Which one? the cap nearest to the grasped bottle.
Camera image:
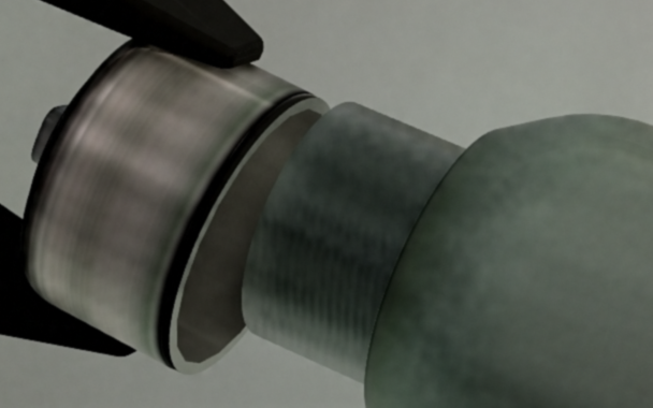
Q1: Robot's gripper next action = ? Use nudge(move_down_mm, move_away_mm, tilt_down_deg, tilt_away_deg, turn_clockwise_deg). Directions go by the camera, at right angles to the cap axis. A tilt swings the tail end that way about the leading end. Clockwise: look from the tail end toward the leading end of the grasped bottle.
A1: nudge(6.6, -0.2, 3, 3, 0)
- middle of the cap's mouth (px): (253, 236)
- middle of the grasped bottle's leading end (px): (307, 219)
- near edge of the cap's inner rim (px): (212, 216)
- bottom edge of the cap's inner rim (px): (188, 363)
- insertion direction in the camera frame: [-0.84, -0.43, 0.32]
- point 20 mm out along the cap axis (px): (356, 289)
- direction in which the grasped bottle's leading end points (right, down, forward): [-0.85, -0.37, 0.37]
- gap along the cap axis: 6.9 mm
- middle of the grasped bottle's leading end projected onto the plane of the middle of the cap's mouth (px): (271, 201)
